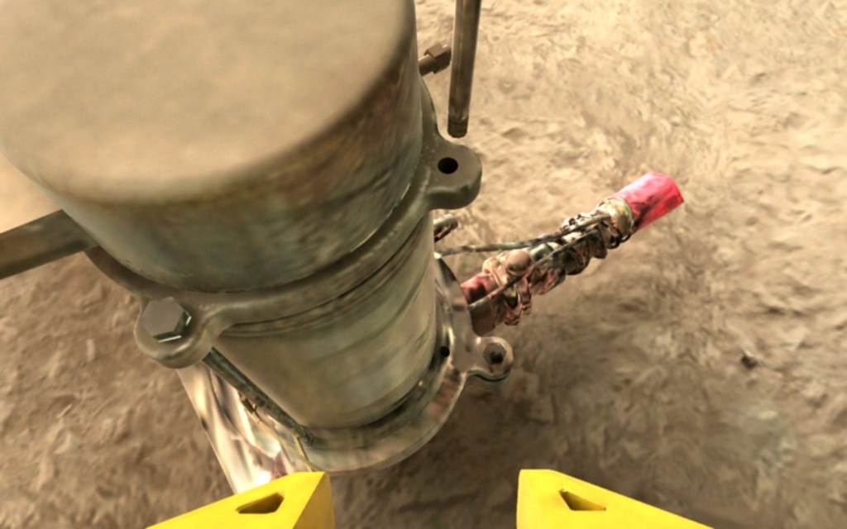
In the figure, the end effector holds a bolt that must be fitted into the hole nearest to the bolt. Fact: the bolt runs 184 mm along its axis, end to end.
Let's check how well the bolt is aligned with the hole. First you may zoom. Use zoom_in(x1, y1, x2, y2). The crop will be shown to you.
zoom_in(400, 0, 600, 200)
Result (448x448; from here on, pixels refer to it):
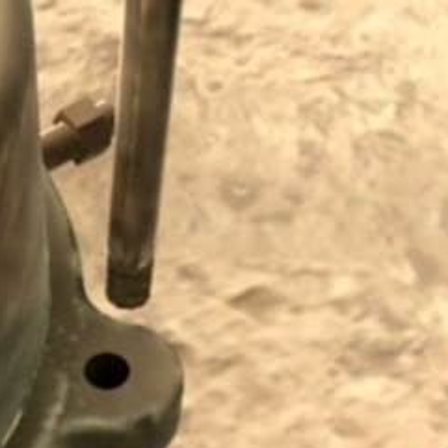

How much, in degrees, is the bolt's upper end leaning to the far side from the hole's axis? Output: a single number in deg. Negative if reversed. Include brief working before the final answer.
Leading end at (127, 295)
30 mm back along its center line: (145, 84)
If it were straight, that would be at (135, 90)
The difference has a component of 6.5 px to the far side
At about 7.52 px/mm, that's 6.5 / 7.52 = 0.9 mm
Its upper end leans asin(0.9 / 30) = 2° that way, so its leading end points to the near side
Answer: 2

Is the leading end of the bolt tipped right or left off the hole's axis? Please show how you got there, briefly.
Leading end at (127, 295)
30 mm back along its center line: (145, 84)
If it were straight, that would be at (135, 90)
The difference has a component of 10.7 px right
At about 10.51 px/mm, that's 10.7 / 10.51 = 1.0 mm
Its upper end leans asin(1.0 / 30) = 2° that way, so its leading end points left
Answer: Left
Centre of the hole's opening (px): (106, 371)
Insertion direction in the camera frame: [0.03, 0.45, 0.89]
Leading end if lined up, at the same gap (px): (108, 290)
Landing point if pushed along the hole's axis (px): (124, 375)
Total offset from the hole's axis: 2.3 mm
